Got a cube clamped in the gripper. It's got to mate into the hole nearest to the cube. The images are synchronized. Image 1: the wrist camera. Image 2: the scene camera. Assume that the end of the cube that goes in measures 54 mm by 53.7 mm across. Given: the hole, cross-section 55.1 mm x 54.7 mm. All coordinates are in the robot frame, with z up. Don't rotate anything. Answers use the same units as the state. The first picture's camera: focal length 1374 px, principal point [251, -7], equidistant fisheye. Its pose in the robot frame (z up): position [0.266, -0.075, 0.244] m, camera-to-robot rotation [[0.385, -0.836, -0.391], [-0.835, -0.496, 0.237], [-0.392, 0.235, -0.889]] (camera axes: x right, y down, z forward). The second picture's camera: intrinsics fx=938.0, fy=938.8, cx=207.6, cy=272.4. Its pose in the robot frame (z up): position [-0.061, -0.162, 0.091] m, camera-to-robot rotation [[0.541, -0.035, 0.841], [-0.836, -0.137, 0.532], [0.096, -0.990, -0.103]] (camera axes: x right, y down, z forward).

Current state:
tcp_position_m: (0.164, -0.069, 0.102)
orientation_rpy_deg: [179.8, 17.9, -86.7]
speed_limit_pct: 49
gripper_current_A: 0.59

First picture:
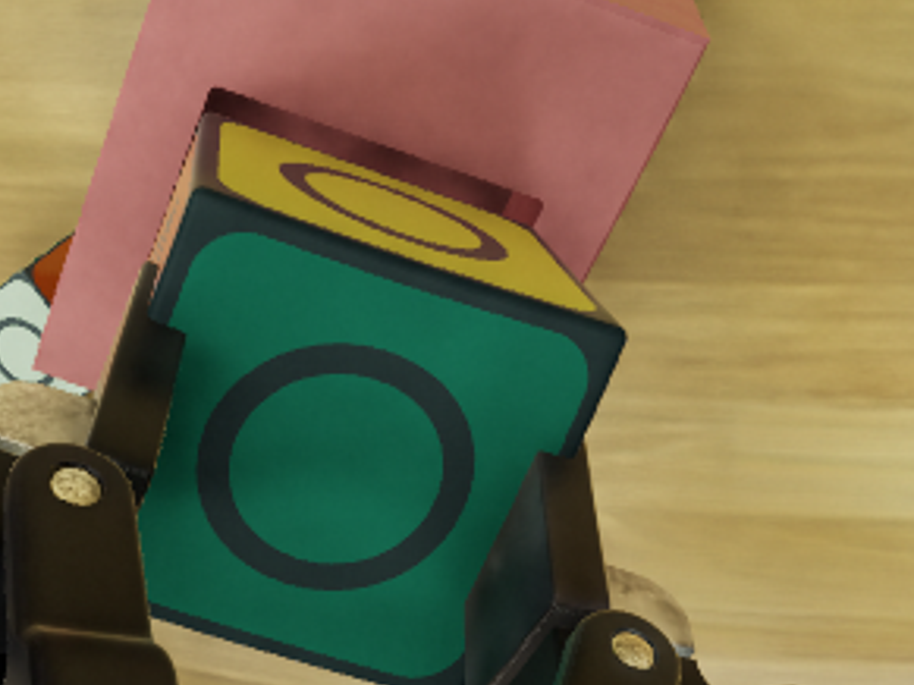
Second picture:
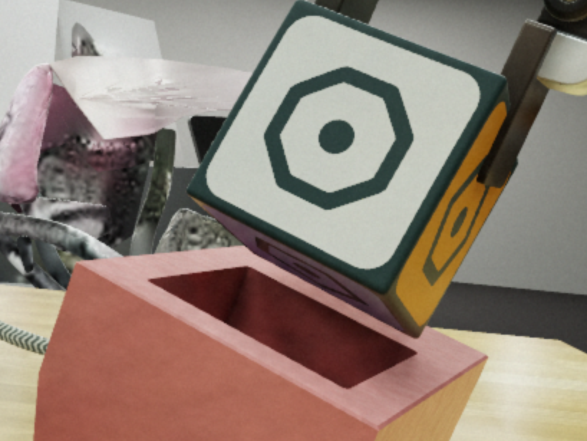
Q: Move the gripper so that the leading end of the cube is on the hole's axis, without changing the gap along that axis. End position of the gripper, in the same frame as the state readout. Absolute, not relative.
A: (0.164, -0.070, 0.102)
